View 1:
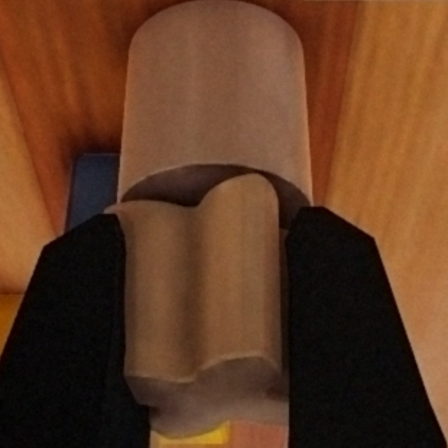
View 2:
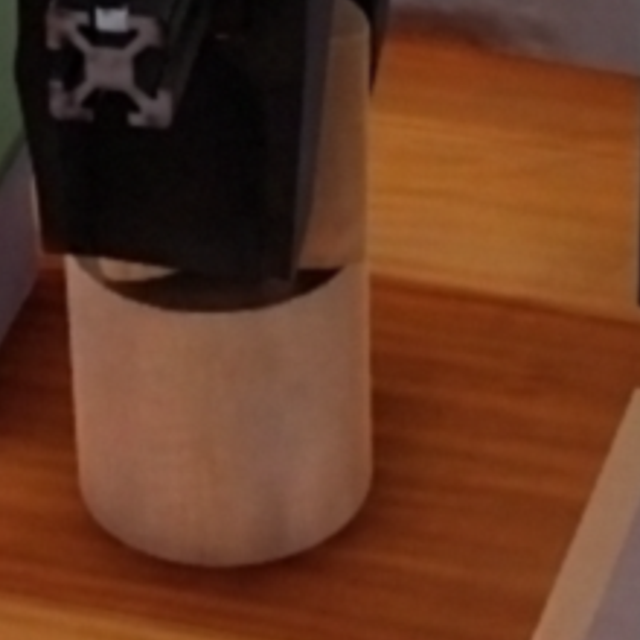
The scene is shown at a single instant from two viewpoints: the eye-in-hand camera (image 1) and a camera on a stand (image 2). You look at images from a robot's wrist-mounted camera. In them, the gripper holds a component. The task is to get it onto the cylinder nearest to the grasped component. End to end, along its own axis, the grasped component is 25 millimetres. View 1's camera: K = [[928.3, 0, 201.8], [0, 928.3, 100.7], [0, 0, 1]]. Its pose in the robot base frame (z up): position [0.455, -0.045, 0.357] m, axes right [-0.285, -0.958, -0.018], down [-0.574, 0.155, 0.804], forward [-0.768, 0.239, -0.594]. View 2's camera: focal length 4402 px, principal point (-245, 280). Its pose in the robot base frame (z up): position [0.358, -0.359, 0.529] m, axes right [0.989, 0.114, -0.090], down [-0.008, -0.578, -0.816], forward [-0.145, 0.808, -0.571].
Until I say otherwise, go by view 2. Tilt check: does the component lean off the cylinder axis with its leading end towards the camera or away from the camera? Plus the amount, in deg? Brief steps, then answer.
Leading end at (221, 203)
10 mm back along its center line: (221, 114)
If it were straight, that would be at (218, 114)
The difference has a component of 0.3 px away from the camera
At about 5.87 px/mm, that's 0.3 / 5.87 = 0.1 mm
Its tail end leans asin(0.1 / 10) = 1° that way, so its leading end points towards the camera
Final answer: towards, 1°
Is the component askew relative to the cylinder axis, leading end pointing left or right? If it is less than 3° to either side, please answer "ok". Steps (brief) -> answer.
Leading end at (221, 203)
10 mm back along its center line: (221, 114)
If it were straight, that would be at (218, 114)
The difference has a component of 2.6 px right
At about 10.74 px/mm, that's 2.6 / 10.74 = 0.2 mm
Its tail end leans asin(0.2 / 10) = 1° that way, so its leading end points left
Final answer: ok
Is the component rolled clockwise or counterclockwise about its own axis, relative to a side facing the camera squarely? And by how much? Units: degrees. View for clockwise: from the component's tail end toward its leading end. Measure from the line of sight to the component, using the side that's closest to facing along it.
counterclockwise, 6°
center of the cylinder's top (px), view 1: (214, 217)
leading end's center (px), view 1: (214, 230)
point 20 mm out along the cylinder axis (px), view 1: (213, 349)
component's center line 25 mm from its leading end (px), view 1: (209, 401)
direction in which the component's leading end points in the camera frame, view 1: [0.03, -0.79, 0.61]
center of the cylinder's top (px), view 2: (214, 223)
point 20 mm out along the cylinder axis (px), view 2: (208, 45)
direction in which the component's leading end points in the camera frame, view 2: [0.07, 0.82, 0.57]
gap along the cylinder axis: 2.5 mm
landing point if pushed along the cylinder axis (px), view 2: (222, 224)
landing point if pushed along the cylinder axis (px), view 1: (214, 214)
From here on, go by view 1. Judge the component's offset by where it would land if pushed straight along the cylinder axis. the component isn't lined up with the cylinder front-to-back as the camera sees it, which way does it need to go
back, away from the camera
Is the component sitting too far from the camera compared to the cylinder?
No
